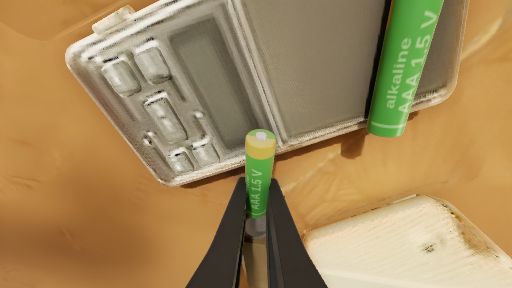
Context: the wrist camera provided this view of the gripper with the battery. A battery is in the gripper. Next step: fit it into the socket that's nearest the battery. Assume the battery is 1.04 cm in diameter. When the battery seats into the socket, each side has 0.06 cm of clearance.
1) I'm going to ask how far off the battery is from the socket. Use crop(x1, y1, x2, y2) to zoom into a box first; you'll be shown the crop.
crop(190, 110, 310, 230)
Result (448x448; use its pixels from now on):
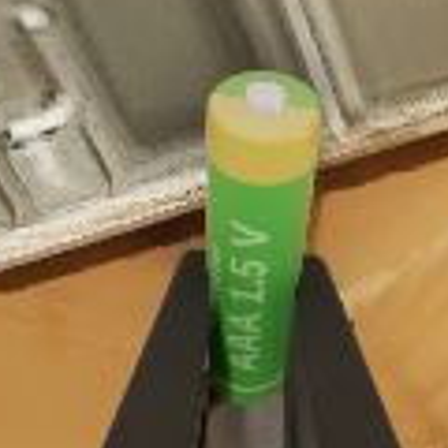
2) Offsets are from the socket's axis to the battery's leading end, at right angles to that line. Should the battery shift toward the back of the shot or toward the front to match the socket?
Toward the front
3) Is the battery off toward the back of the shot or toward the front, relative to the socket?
Toward the back
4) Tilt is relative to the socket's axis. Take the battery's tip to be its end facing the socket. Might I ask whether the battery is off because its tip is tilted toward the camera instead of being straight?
No
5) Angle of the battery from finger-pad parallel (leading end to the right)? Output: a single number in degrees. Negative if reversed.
+0.2
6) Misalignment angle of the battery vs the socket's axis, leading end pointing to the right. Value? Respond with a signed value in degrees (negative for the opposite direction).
-5.0
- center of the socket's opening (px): (249, 431)
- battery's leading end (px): (246, 368)
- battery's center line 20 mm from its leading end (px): (253, 269)
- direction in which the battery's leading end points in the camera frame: [-0.04, 0.76, 0.64]
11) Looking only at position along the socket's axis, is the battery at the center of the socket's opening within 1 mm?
no
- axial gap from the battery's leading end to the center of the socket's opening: 7.6 mm
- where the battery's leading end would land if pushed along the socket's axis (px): (250, 408)
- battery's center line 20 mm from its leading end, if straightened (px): (235, 245)
